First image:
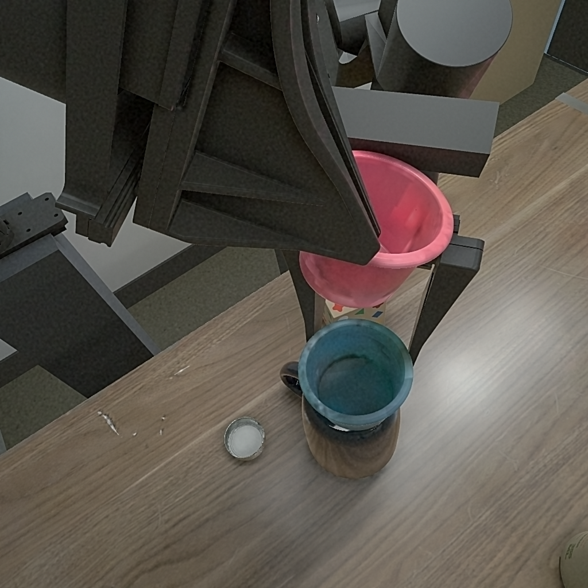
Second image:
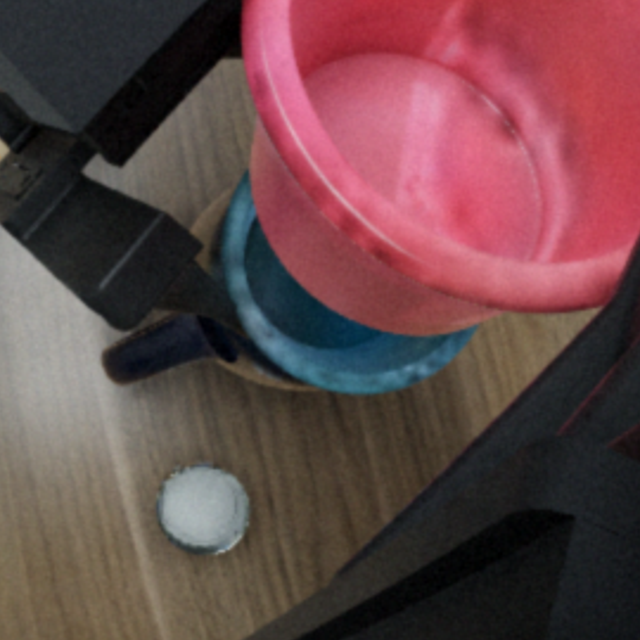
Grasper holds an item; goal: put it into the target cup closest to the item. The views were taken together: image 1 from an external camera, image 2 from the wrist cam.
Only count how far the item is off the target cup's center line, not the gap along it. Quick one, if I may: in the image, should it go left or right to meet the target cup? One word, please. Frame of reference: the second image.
right
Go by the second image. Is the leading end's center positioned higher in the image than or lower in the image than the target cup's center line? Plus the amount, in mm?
5.3 mm higher
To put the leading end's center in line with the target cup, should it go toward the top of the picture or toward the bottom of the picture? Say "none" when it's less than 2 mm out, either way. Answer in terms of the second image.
Down
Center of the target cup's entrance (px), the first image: x=354, y=367
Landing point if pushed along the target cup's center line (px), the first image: x=351, y=344
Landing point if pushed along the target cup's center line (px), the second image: x=305, y=229
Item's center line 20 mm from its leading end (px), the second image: x=444, y=134
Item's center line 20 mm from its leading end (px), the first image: x=360, y=240
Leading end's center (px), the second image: x=402, y=186
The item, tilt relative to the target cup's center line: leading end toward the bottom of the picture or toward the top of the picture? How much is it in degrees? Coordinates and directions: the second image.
16.6° down
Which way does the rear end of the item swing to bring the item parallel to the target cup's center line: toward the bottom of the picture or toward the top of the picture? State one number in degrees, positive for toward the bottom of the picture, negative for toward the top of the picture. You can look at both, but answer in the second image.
16.6
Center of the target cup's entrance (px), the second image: x=364, y=252
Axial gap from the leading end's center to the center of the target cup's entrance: 91.7 mm
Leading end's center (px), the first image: x=349, y=266
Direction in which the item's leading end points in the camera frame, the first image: [-0.17, 0.58, 0.80]
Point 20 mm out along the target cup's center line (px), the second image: x=384, y=248
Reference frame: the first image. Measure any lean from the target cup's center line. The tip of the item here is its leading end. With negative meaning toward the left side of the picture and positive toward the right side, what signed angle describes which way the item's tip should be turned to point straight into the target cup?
+16.3°
